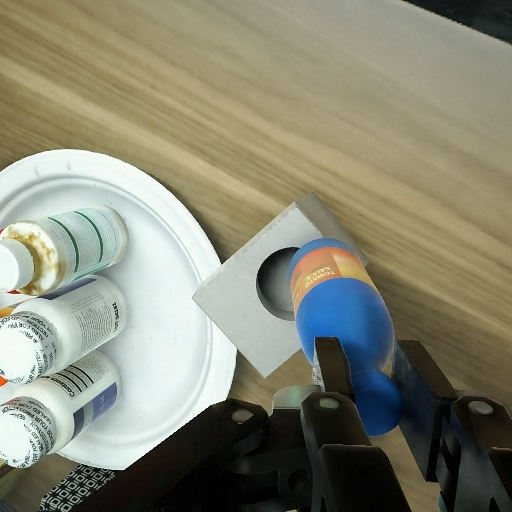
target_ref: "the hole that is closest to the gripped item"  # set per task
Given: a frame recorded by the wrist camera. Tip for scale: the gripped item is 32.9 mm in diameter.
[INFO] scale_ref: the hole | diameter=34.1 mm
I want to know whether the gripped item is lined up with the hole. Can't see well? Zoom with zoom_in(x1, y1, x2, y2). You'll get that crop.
zoom_in(170, 180, 460, 470)
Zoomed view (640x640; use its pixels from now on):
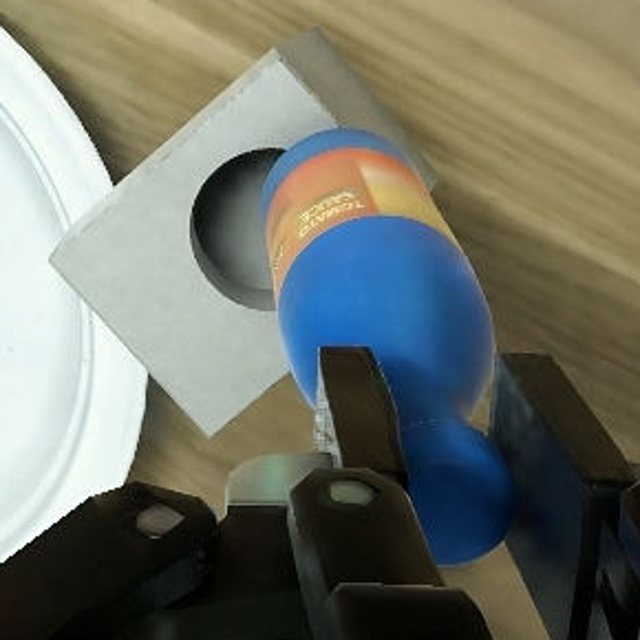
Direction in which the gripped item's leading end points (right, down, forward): [-0.01, -0.31, 0.95]
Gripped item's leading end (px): (342, 204)
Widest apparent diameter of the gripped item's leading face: 165 px
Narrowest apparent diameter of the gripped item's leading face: 154 px

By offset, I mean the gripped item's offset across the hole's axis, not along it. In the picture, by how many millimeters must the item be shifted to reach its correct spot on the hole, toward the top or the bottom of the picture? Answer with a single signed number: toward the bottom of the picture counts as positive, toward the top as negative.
+6.3 mm

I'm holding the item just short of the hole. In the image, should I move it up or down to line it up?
down

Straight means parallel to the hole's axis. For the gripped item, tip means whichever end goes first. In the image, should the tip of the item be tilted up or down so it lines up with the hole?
down

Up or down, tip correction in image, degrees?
Down 9.7°
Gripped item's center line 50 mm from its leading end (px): (378, 308)
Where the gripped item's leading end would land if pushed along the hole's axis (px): (340, 200)
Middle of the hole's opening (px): (272, 230)
